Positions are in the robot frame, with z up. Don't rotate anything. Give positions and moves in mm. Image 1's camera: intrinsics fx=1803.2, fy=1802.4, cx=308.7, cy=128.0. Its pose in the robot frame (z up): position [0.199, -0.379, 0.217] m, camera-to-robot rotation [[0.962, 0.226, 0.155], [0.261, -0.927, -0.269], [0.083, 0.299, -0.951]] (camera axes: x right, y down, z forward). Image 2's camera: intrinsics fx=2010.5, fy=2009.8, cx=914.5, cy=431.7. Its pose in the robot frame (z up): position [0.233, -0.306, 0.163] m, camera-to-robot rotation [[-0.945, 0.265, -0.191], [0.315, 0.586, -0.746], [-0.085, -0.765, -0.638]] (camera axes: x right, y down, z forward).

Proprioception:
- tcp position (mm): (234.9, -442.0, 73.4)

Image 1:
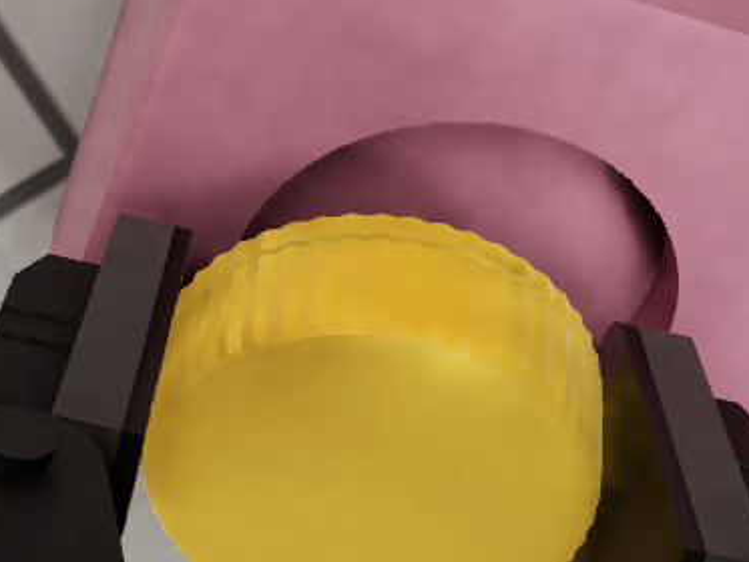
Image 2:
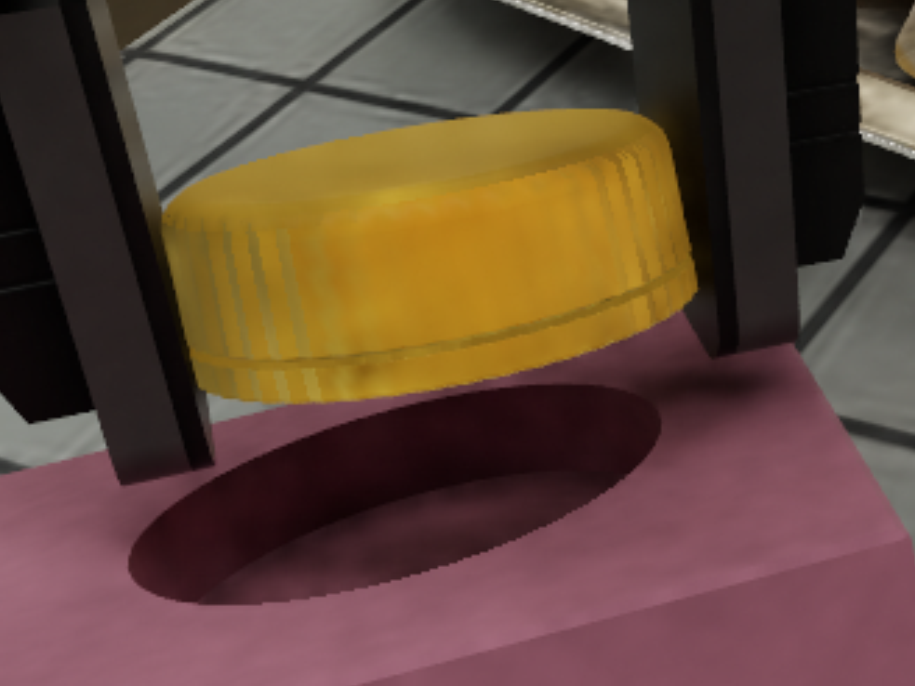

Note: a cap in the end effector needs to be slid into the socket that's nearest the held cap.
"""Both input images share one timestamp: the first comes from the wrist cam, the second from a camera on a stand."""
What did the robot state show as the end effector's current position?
(234.9, -442.0, 73.4)

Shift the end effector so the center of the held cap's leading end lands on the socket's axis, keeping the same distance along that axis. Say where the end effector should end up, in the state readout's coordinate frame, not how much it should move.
(242.0, -440.3, 74.0)
